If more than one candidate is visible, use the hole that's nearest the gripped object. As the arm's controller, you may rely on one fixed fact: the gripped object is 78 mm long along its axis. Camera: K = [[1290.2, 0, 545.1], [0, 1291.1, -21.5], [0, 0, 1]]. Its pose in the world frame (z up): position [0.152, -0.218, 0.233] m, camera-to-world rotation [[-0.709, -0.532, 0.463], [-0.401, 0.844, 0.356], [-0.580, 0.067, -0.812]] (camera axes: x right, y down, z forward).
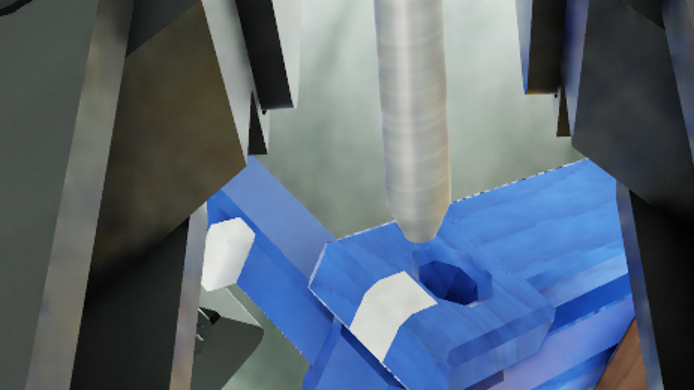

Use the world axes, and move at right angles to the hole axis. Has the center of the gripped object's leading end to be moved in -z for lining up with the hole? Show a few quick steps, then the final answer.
Move right ≈ 4.5 mm, along [-0.88, 0.00, -0.48]
Move away from the camera ≈ 8.7 mm, along [0.48, 0.00, -0.88]
z: 4.5 × -0.48 + 8.7 × -0.88 = -9.8 mm
=> Yes
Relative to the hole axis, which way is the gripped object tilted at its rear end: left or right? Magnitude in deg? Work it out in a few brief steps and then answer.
Leading end at (420, 235)
20 mm back along its center line: (411, 47)
If it were straight, that would be at (504, 61)
The difference has a component of 88.7 px left
At about 11.33 px/mm, that's 88.7 / 11.33 = 7.8 mm
Its rear end leans asin(7.8 / 20) = 23° that way, so its leading end points right
=> 23° left
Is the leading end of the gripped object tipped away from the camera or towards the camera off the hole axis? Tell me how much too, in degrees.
7° away
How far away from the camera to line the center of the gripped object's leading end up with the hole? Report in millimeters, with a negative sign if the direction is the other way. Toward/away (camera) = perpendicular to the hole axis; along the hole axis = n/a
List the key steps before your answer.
Leading end at (420, 235), hole at (452, 274)
Gap along the axis ≈ 8.2 mm
Pushed straight in, it lands at (389, 301)
Its miss has a component of 52.0 px towards the camera
Scale that way ≈ 5.96 px/mm
Offset = 52.0 / 5.96 = 8.7 mm
=> 8.7
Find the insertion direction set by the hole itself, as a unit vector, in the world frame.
[0.00, 1.00, 0.00]
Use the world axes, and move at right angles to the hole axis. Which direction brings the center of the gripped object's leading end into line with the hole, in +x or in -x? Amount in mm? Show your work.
Move right ≈ 4.5 mm, along [-0.88, 0.00, -0.48]
Move away from the camera ≈ 8.7 mm, along [0.48, 0.00, -0.88]
x: 4.5 × -0.88 + 8.7 × 0.48 = 0.2 mm
=> 0.2 mm +x
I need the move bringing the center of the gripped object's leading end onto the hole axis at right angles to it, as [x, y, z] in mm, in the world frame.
[0.2, 0.0, -9.8]
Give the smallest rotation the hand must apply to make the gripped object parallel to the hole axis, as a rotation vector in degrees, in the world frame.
[17, 0, -17]
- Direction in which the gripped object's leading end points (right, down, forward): [0.00, 0.91, 0.42]
